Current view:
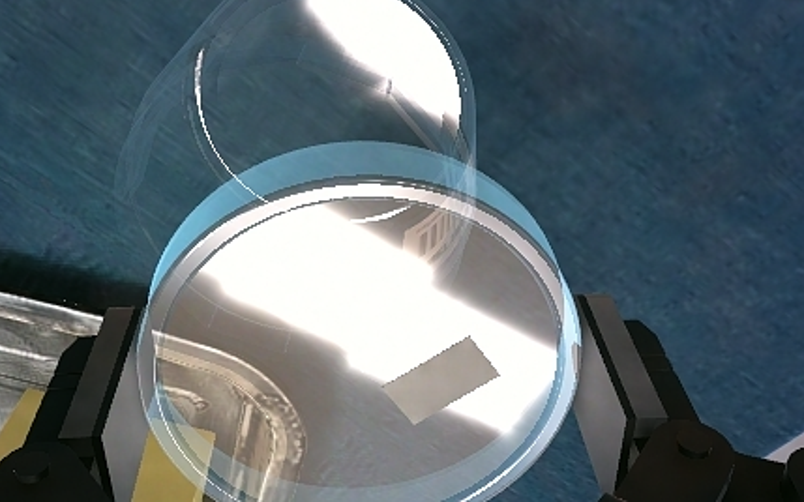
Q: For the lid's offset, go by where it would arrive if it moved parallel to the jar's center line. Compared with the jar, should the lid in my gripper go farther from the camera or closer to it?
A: It should go closer to the camera.
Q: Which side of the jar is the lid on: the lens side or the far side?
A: the far side
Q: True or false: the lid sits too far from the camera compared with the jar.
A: True
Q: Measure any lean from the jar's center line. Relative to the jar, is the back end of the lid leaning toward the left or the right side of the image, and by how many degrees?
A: Toward the right side, 8 degrees
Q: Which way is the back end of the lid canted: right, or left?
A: It's canted right.
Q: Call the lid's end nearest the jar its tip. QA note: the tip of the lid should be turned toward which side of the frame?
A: Right
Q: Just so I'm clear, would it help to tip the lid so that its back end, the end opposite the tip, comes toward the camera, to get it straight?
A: No
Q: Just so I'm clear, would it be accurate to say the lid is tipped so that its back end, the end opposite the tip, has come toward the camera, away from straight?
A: Yes
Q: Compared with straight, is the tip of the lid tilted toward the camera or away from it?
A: The tip is tilted 5° away from the camera.
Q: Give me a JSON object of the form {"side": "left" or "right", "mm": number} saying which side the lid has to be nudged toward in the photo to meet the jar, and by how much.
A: {"side": "left", "mm": 19.7}
